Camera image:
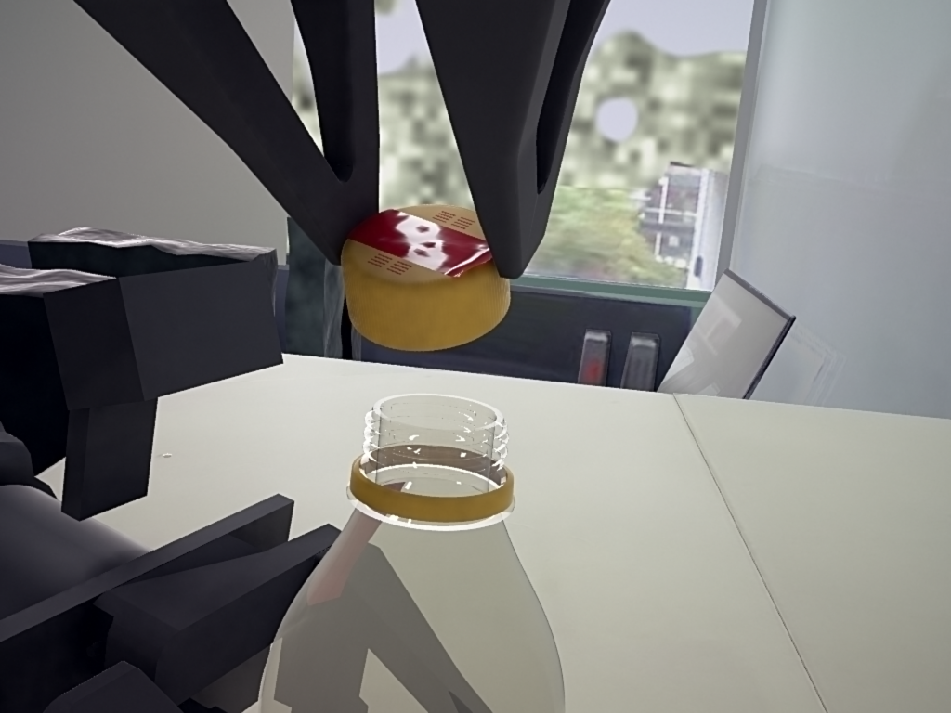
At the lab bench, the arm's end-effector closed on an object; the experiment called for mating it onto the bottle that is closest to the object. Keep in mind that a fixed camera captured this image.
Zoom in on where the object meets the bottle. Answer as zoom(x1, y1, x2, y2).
zoom(220, 140, 570, 490)
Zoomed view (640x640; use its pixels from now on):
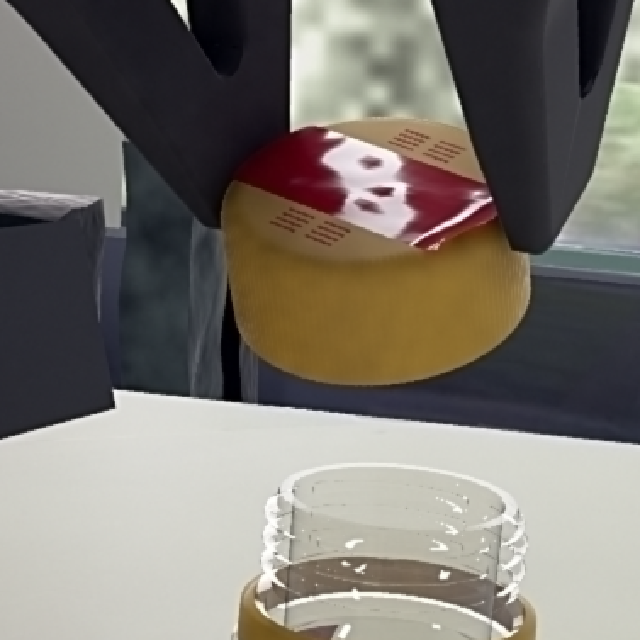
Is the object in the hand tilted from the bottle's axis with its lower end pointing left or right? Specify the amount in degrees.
right, 8 degrees
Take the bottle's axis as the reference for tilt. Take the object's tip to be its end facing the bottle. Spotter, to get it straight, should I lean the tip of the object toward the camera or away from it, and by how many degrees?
Toward the camera, 25°
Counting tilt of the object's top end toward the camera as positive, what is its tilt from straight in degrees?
25°
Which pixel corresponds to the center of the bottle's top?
x=399, y=494
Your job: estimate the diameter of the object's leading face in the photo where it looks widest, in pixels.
296 px
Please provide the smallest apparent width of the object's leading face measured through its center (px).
166 px
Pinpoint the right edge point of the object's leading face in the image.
x=530, y=288
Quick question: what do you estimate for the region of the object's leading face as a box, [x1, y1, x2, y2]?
[234, 216, 529, 385]
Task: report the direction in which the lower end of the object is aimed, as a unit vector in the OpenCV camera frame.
[0.06, 0.79, 0.61]
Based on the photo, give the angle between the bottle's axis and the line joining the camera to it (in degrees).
74 degrees
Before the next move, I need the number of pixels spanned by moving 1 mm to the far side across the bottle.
2.8
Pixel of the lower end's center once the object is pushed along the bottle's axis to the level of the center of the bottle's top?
x=368, y=490
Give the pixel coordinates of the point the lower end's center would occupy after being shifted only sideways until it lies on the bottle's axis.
x=414, y=299
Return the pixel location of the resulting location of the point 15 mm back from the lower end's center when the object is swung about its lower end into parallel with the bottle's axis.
x=393, y=145
